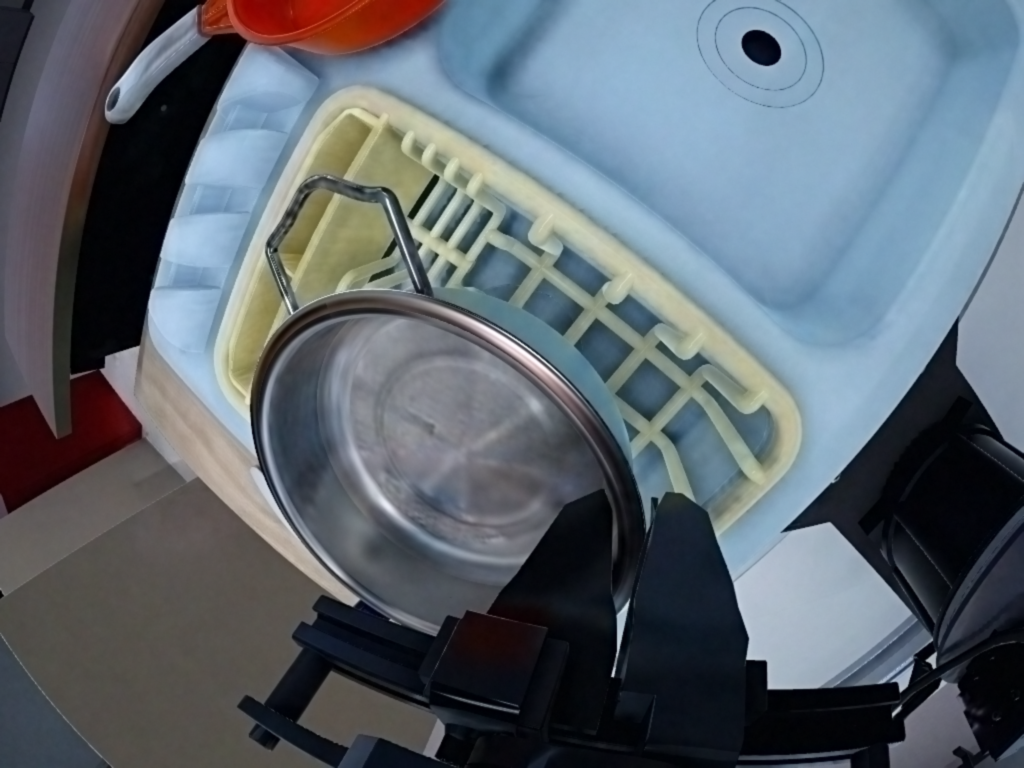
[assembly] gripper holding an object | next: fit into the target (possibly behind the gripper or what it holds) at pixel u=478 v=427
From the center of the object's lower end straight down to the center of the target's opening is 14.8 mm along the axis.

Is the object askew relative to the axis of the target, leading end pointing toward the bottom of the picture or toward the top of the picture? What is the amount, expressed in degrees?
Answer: 7° up
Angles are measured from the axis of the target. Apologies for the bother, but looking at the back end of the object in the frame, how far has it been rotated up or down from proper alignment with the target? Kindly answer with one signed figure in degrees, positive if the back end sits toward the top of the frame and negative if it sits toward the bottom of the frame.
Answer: -7°
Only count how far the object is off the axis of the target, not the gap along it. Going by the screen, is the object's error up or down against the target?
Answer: The error is down on the screen.
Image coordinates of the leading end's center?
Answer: (464, 450)
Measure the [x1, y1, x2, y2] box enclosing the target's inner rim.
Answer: [245, 116, 799, 645]
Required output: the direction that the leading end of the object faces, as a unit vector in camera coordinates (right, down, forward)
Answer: [0.33, -0.40, 0.86]
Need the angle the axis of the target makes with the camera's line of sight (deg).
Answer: 28
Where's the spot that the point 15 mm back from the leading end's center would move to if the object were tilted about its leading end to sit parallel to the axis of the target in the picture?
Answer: (445, 476)
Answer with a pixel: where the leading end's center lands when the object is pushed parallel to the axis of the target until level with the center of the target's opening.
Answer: (479, 429)
